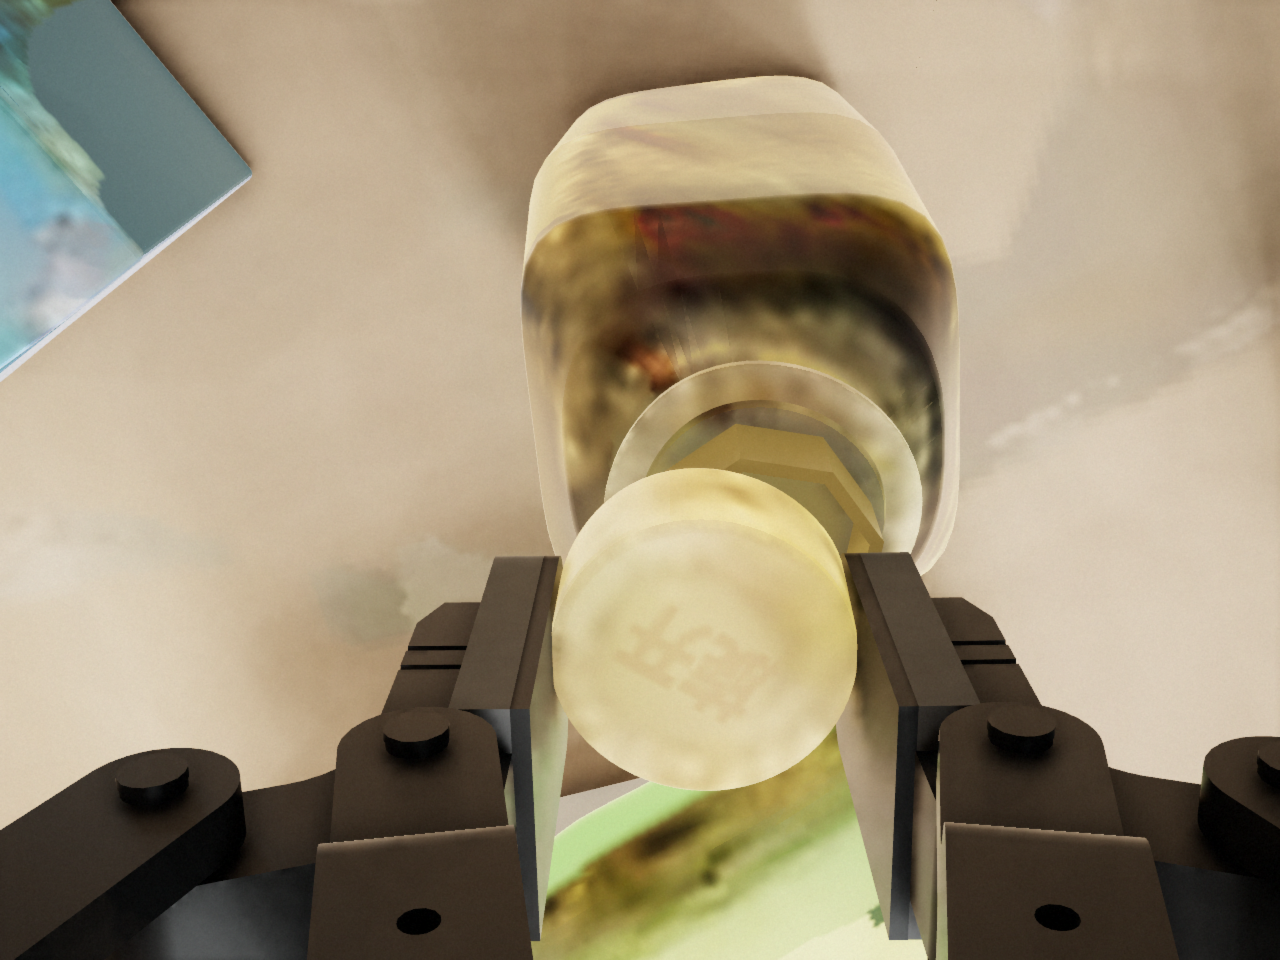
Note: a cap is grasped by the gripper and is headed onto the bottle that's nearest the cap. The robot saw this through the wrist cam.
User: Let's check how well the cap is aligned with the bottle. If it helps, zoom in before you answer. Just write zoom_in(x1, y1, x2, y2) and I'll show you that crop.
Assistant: zoom_in(340, 260, 1040, 960)
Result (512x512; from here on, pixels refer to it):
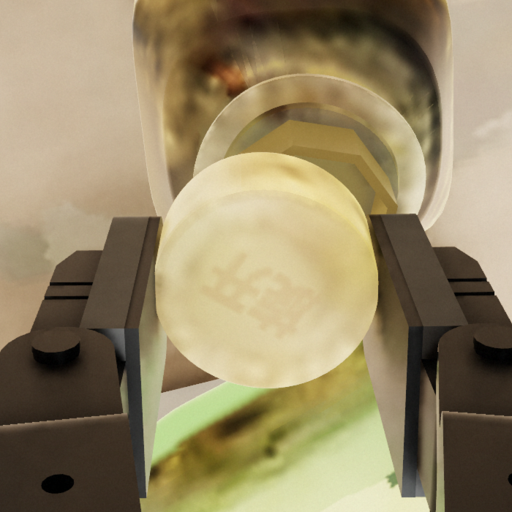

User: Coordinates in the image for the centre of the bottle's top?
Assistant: (311, 224)

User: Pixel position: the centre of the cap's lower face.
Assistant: (264, 248)

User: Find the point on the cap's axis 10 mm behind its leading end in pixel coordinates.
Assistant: (268, 276)

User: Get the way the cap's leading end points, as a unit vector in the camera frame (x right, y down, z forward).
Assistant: [-0.01, -0.31, 0.95]

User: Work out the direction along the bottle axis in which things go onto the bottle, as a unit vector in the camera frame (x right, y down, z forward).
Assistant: [0.01, -0.37, 0.93]

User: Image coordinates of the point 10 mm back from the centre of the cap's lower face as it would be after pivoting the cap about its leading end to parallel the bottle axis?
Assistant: (266, 281)

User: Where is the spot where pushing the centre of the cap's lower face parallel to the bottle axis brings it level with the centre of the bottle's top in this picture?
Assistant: (264, 241)

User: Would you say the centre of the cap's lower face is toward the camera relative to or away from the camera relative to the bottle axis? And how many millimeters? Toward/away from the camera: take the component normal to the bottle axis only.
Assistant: Away, 2 mm

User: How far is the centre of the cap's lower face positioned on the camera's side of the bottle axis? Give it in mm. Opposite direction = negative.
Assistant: -2

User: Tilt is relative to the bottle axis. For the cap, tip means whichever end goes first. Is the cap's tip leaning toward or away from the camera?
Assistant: It's leaning away from the camera.

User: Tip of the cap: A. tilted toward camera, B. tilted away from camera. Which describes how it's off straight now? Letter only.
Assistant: B

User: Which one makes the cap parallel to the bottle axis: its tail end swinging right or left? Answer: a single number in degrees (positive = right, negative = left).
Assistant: -2
